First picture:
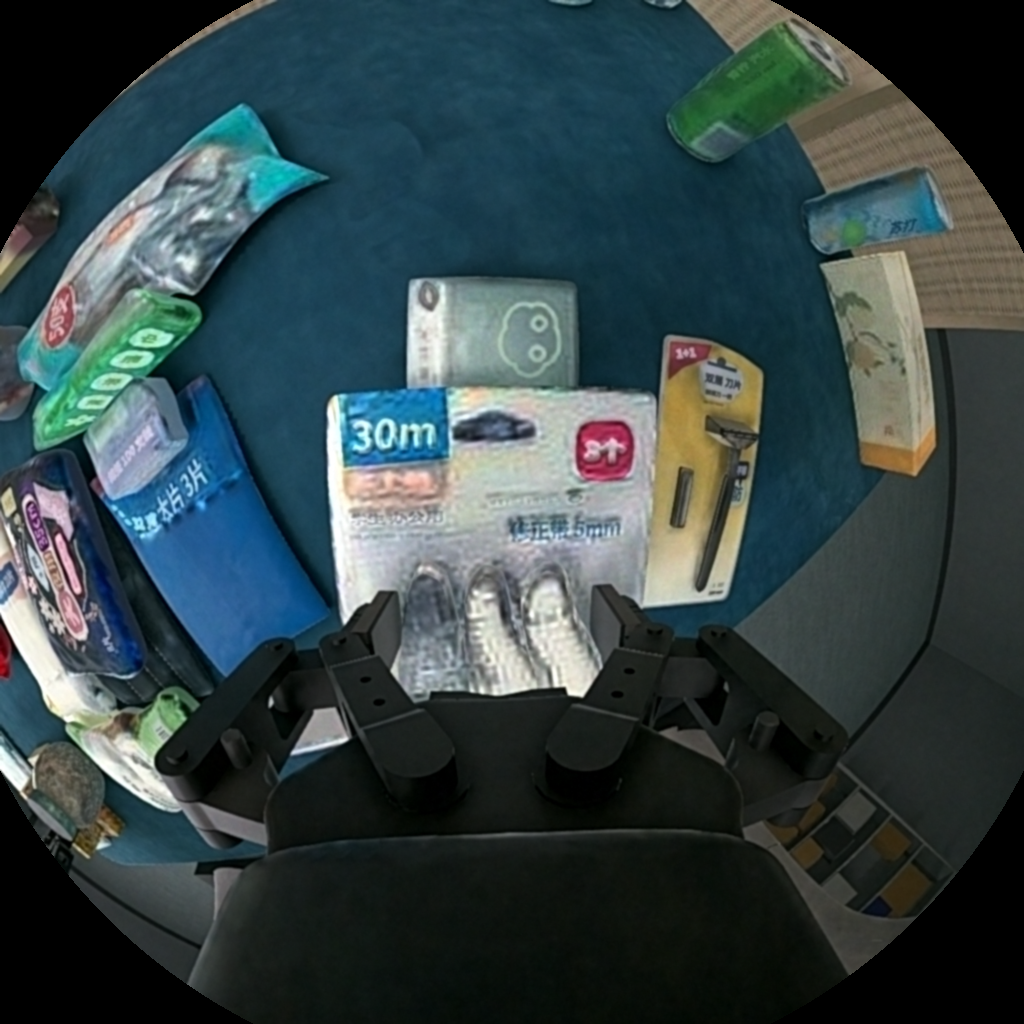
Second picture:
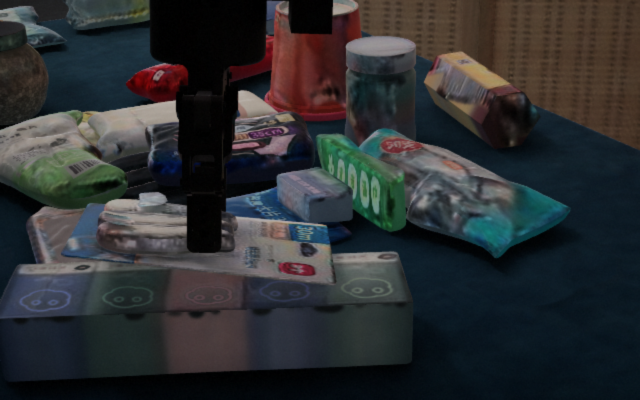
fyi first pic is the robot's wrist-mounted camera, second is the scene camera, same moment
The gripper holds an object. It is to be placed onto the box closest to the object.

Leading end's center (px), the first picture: (496, 611)
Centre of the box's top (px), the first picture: (496, 581)
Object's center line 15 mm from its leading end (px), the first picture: (497, 625)
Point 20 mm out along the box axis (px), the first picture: (505, 600)
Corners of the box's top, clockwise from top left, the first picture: (404, 273), (579, 282), (558, 760), (441, 778)
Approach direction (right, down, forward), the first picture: [-0.22, -0.24, 0.94]
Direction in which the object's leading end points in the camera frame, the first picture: [-0.06, -0.11, 0.99]
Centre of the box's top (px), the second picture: (206, 282)
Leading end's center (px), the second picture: (203, 242)
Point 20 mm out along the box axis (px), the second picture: (204, 256)
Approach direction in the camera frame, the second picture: [0.02, 0.91, 0.42]
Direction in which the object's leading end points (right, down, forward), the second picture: [-0.11, 0.96, 0.26]
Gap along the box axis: 28.3 mm
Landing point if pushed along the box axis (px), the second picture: (205, 278)
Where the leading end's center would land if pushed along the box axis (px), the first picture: (485, 582)
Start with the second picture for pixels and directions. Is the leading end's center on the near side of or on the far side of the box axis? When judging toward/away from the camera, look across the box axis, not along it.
Far side
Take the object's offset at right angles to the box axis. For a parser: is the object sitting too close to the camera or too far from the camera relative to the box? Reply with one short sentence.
It is too far from the camera.
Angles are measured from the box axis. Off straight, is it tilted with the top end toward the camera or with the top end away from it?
Top away
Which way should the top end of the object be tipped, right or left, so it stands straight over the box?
It should be tipped left.
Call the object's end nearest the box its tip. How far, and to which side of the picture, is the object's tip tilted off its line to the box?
9° to the left
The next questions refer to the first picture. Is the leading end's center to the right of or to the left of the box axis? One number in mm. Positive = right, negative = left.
-5.1
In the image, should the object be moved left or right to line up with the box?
Right
